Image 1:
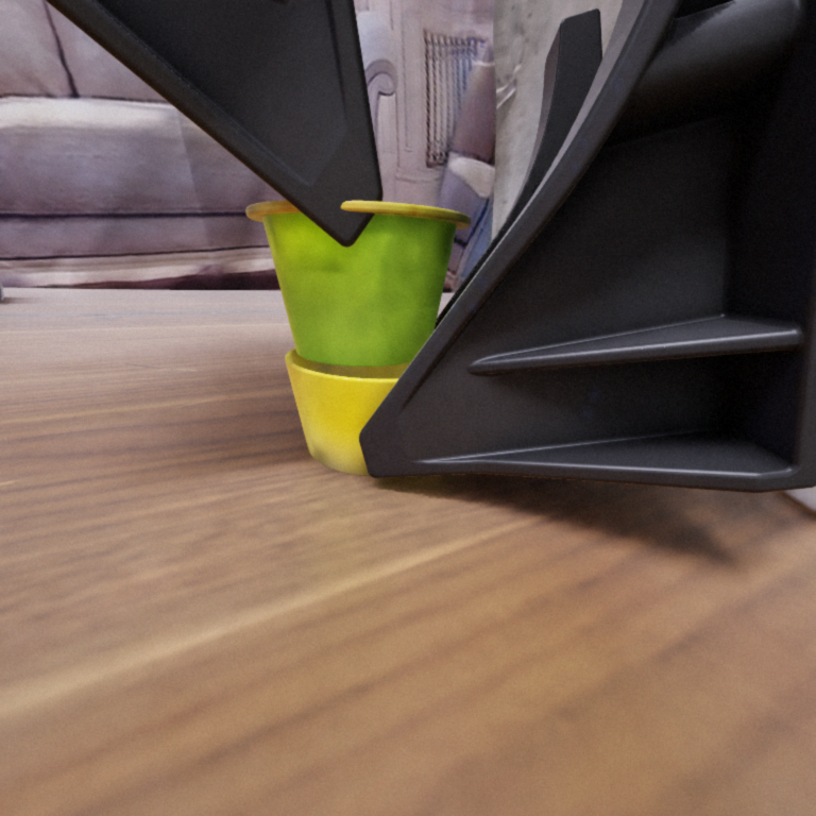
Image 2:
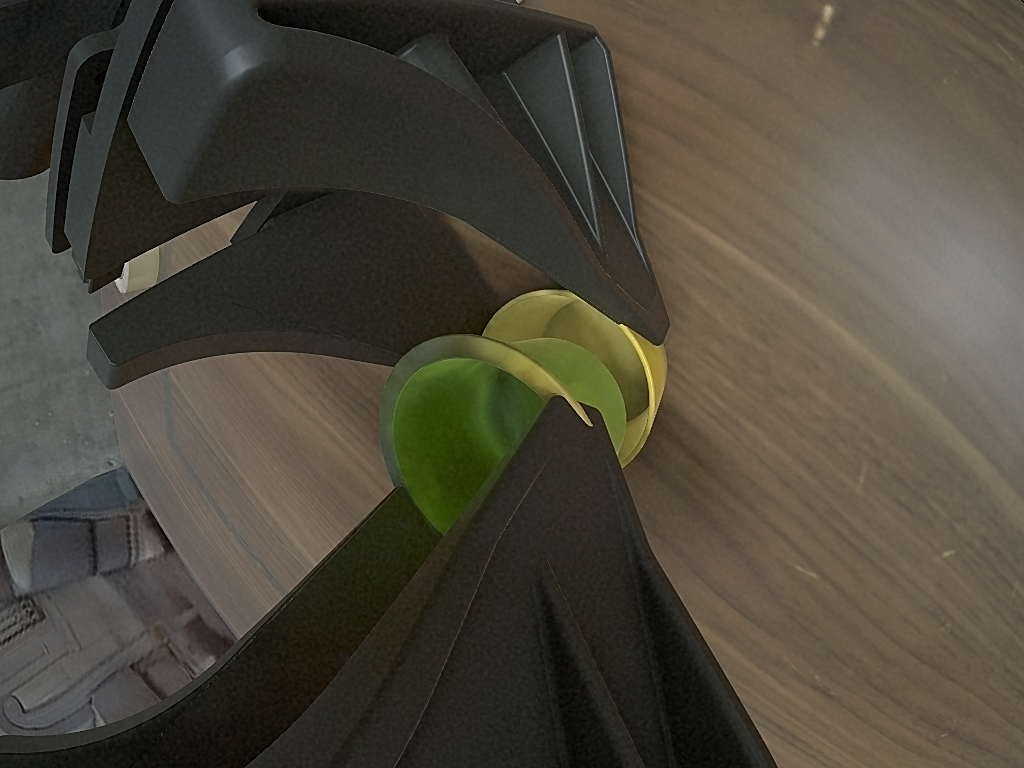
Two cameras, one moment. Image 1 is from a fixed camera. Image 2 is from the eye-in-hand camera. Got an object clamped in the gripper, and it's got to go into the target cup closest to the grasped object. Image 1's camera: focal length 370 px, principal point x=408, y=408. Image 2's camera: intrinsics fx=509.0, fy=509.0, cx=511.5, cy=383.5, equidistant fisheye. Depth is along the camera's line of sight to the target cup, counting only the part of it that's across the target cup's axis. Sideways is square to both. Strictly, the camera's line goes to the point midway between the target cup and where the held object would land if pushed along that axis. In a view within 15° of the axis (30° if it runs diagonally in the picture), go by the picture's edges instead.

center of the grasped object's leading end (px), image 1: x=364, y=349
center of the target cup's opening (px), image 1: x=378, y=354
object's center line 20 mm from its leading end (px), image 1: x=363, y=278
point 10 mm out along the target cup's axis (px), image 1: x=379, y=319
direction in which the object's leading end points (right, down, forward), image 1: [-0.03, 0.93, 0.37]
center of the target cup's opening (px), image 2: x=557, y=390
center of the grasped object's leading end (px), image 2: x=555, y=410
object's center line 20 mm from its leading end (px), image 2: x=516, y=441
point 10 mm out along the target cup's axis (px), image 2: x=537, y=403
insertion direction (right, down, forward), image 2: [0.53, -0.29, 0.79]
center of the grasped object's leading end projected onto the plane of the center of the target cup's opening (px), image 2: x=557, y=409
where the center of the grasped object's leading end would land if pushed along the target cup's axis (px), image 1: x=364, y=352

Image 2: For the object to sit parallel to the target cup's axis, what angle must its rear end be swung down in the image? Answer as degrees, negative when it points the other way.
-1

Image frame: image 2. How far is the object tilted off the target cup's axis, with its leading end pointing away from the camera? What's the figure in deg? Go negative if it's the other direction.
0

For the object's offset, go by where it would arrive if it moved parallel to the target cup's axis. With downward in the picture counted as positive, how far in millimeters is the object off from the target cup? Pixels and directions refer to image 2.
+4.0 mm

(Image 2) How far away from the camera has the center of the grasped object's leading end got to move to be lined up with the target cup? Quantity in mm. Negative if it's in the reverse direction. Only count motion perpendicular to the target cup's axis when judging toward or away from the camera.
-3.3

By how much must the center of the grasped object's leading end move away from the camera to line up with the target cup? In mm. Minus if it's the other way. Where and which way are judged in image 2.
-3.3

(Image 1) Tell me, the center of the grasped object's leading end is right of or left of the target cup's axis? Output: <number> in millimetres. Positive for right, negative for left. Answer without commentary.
-4.1

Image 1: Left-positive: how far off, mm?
4.1 mm
